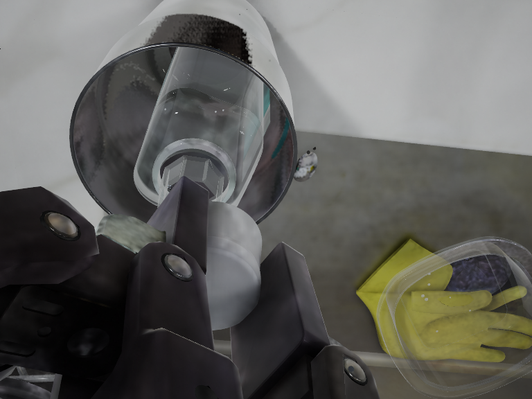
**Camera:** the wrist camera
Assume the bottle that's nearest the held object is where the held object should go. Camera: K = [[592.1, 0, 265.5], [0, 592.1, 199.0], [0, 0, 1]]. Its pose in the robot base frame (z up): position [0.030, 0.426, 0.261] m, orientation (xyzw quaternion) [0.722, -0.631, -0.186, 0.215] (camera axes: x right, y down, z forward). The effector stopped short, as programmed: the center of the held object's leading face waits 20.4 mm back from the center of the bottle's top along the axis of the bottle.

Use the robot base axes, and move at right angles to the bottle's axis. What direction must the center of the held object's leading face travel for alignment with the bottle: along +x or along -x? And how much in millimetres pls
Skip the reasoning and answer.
-x, 4 mm

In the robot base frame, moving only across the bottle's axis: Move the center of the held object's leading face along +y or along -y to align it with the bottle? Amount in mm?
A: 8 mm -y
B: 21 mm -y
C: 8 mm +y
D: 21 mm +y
C

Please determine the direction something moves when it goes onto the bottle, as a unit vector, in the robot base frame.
[0.00, 0.00, -1.00]

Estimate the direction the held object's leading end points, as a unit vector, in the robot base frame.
[-0.01, -0.02, -1.00]

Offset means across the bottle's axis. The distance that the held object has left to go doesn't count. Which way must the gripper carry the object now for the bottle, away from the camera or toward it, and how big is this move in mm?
Away from the camera, 4 mm.

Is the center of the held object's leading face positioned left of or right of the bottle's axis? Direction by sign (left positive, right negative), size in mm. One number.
-8

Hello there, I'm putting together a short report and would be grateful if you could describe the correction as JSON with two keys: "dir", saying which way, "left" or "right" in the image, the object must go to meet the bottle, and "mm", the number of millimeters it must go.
{"dir": "left", "mm": 8}
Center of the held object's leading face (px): (214, 240)
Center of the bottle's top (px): (189, 202)
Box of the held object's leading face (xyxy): [166, 200, 261, 277]
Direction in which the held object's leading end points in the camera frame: [0.02, -0.54, 0.84]
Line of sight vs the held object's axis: 36.9°
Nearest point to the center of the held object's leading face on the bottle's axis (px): (180, 248)
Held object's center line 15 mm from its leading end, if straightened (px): (209, 281)
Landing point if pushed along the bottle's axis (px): (219, 195)
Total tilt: 1.5°
